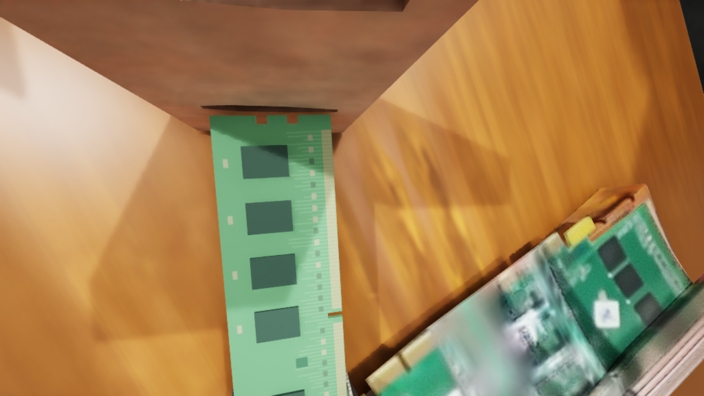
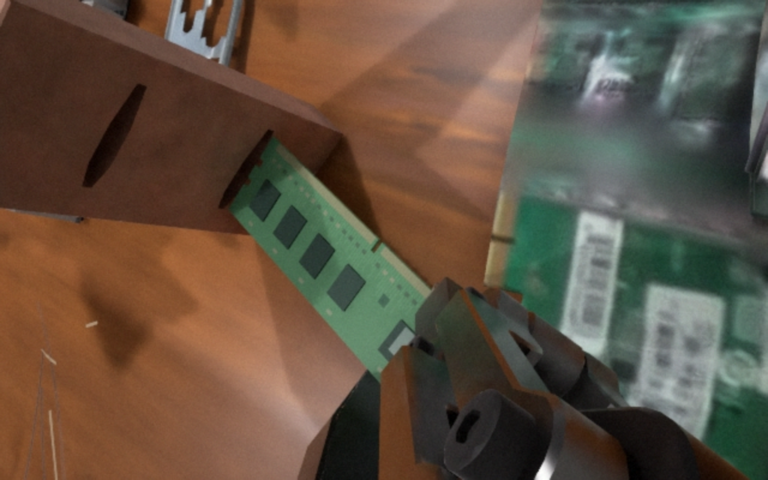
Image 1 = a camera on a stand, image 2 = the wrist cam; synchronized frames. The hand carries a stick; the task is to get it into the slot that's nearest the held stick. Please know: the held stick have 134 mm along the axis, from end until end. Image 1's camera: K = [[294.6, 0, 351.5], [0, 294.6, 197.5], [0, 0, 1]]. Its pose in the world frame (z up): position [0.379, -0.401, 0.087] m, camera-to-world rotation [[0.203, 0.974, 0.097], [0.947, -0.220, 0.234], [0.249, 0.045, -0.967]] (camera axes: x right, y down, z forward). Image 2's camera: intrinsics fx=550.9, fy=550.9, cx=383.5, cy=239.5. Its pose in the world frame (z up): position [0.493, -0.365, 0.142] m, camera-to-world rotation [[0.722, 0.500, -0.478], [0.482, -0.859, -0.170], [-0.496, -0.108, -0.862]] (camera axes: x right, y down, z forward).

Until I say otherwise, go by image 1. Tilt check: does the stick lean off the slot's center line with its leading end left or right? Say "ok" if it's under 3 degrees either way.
ok
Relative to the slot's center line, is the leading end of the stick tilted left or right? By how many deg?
1 degree left
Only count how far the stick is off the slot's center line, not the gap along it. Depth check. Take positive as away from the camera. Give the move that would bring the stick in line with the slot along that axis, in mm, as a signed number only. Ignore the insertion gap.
-2.0
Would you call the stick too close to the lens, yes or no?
No
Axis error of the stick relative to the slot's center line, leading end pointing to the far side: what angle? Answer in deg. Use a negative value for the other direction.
0
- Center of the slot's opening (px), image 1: [272, 109]
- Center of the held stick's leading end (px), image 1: [272, 114]
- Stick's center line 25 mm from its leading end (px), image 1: [278, 211]
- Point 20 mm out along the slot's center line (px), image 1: [275, 188]
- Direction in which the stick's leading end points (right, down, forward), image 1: [-0.04, -1.00, -0.06]
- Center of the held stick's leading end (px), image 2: [251, 173]
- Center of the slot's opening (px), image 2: [245, 170]
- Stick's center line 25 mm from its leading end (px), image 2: [293, 219]
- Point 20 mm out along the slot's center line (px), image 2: [277, 207]
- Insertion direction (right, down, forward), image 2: [-0.62, -0.65, 0.44]
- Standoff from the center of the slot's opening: 1.0 mm
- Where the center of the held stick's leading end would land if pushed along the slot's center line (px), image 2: [249, 171]
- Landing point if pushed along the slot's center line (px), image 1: [272, 111]
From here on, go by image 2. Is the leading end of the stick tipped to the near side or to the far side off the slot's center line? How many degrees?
0 degrees
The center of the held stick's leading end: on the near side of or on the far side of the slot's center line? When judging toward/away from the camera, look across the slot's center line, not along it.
Far side
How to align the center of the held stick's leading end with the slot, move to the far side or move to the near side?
Near side
